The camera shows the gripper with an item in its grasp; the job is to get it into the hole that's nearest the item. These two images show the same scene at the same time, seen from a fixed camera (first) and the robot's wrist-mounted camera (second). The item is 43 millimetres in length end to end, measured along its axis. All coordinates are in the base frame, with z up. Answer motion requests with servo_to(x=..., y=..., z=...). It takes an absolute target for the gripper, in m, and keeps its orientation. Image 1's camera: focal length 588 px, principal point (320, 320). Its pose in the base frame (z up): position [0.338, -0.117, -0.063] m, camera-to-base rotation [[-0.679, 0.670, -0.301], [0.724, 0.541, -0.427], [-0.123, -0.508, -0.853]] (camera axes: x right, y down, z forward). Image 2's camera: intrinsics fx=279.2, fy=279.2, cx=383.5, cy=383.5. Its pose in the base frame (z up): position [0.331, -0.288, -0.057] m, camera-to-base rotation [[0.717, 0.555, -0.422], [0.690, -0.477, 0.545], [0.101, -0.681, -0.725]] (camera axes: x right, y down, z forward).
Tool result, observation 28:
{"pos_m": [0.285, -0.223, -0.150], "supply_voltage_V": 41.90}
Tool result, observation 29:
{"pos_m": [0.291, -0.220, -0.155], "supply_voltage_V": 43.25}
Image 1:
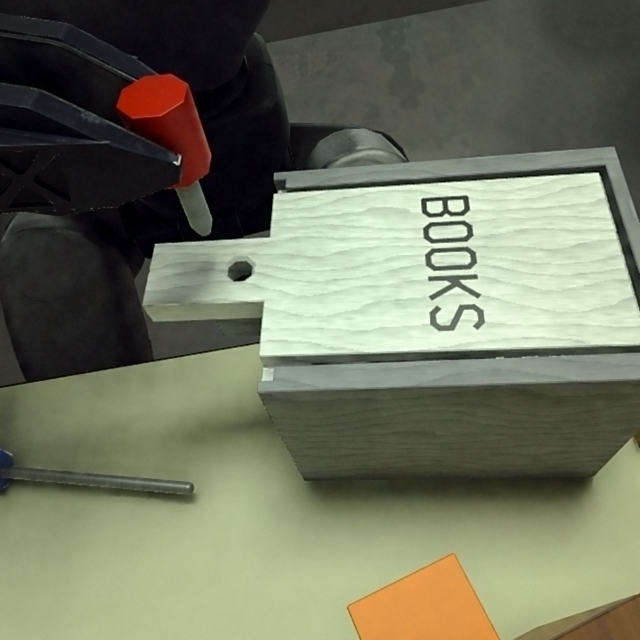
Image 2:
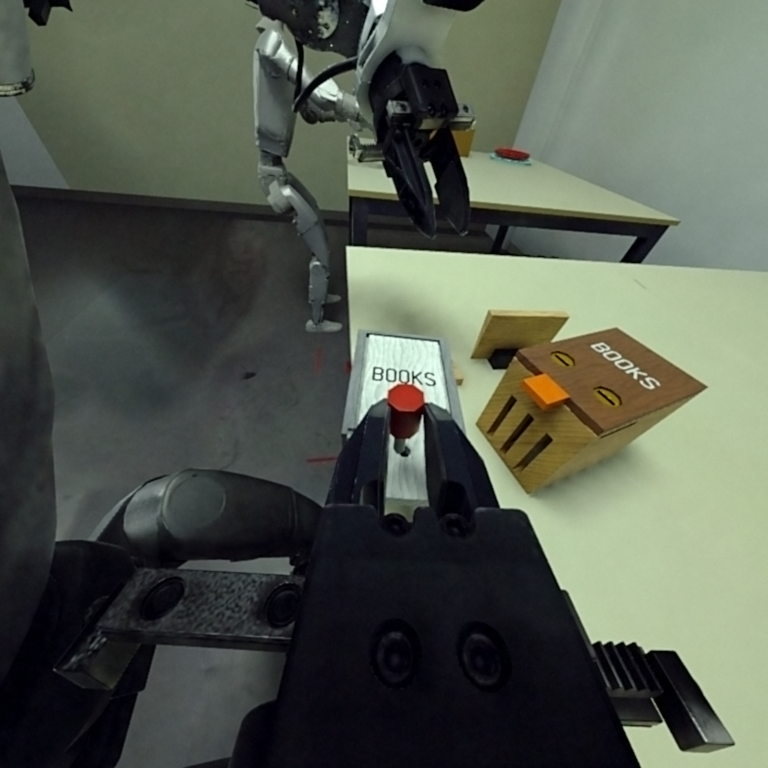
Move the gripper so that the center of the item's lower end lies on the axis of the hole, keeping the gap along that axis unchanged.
servo_to(x=0.290, y=-0.211, z=-0.155)
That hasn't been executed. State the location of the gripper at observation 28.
[0.285, -0.223, -0.150]
